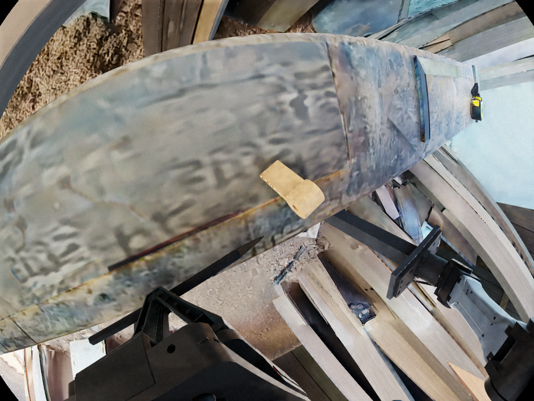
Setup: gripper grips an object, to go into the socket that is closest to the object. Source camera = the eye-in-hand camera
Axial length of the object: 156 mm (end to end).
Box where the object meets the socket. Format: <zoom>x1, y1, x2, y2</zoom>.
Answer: <zoom>220, 180, 320, 280</zoom>
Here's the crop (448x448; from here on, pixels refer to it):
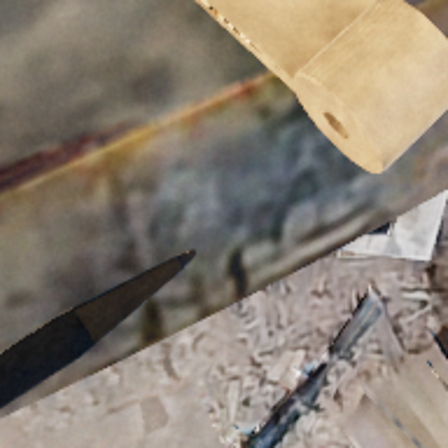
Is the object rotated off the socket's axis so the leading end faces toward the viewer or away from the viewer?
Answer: Away
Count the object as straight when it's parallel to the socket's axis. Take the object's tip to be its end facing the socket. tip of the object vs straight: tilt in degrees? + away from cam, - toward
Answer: +8°
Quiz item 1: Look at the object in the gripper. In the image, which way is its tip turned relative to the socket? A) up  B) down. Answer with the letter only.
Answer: B
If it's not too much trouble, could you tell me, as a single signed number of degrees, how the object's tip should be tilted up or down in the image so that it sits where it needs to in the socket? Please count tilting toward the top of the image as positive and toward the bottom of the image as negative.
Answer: +8°
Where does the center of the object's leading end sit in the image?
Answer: (195,251)
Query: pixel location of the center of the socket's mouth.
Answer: (336,125)
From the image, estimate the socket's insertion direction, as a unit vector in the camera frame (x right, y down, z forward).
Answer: [0.74, -0.65, 0.17]
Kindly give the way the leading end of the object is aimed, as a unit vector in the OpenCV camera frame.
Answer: [0.81, -0.51, 0.29]
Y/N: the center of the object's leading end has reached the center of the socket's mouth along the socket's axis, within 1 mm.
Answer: No
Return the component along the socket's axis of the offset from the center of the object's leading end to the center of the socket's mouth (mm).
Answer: 29.1 mm
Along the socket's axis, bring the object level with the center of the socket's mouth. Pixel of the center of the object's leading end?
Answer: (335,123)
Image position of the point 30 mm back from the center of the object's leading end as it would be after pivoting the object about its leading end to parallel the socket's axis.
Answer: (45,384)
